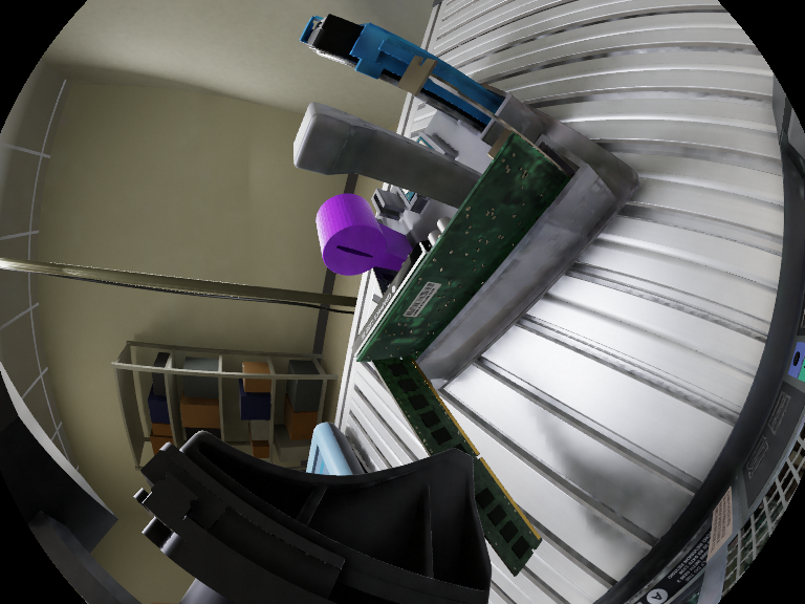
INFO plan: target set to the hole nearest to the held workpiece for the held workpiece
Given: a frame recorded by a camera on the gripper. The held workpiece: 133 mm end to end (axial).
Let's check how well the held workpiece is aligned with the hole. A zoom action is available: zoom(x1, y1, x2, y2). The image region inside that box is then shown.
zoom(170, 130, 590, 550)
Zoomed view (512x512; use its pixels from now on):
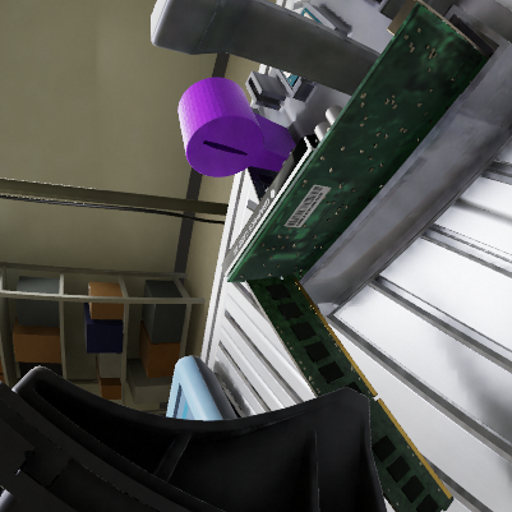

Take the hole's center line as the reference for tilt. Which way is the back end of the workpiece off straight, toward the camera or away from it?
Away from the camera, by 2°.

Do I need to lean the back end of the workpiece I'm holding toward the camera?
Yes.

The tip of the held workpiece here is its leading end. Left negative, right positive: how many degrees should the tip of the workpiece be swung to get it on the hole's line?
12°

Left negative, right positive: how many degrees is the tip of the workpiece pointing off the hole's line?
-12°

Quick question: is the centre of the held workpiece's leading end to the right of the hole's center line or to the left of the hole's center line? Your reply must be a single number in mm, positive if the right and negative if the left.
0.8

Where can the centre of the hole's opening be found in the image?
(225, 148)

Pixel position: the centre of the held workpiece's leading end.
(270, 278)

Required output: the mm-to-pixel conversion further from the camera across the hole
1.2

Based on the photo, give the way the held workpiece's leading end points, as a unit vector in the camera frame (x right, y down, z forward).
[-0.50, -0.68, 0.54]
